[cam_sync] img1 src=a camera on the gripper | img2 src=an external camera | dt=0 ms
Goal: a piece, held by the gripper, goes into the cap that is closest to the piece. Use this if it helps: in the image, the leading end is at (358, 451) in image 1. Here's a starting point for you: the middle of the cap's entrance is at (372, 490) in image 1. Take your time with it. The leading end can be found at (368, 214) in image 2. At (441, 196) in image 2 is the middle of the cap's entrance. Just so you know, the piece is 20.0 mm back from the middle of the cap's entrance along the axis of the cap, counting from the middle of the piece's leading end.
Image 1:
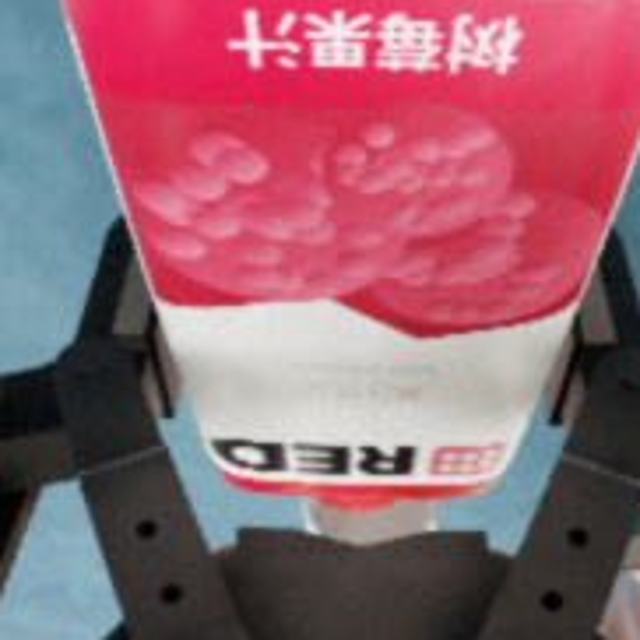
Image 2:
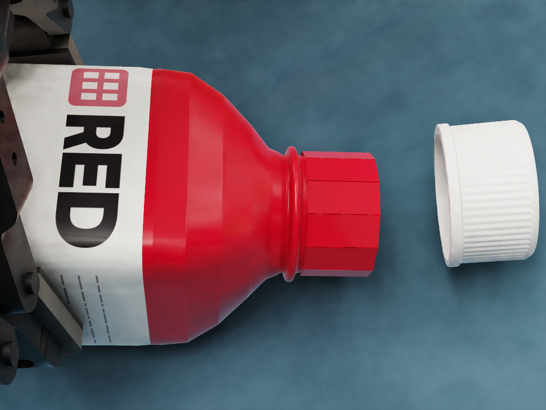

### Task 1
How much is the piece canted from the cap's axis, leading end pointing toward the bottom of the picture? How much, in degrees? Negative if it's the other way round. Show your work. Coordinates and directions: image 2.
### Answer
Leading end at (368, 214)
50 mm back along its center line: (182, 211)
If it were straight, that would be at (186, 228)
The difference has a component of 17.8 px toward the top of the picture
At about 3.7 px/mm, that's 17.8 / 3.7 = 4.8 mm
Its tail end leans asin(4.8 / 50) = 6° that way, so its leading end points toward the bottom of the picture
Answer: 6
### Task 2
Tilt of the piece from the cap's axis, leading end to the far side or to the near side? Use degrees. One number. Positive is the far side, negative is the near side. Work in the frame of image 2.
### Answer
10
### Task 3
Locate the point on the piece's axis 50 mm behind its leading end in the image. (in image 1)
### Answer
(361, 363)
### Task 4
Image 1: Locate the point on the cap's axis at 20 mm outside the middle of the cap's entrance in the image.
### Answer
(374, 452)
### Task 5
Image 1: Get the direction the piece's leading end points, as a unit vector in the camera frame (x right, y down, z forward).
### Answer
[0.01, 0.64, 0.77]
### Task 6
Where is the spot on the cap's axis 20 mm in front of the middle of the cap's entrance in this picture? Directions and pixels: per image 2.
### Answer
(367, 201)
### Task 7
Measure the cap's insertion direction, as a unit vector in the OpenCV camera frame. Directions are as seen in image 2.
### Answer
[0.99, -0.08, -0.09]
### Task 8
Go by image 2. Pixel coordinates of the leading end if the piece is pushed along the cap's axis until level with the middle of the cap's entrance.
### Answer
(443, 208)
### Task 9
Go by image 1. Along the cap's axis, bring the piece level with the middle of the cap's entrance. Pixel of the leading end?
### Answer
(357, 490)
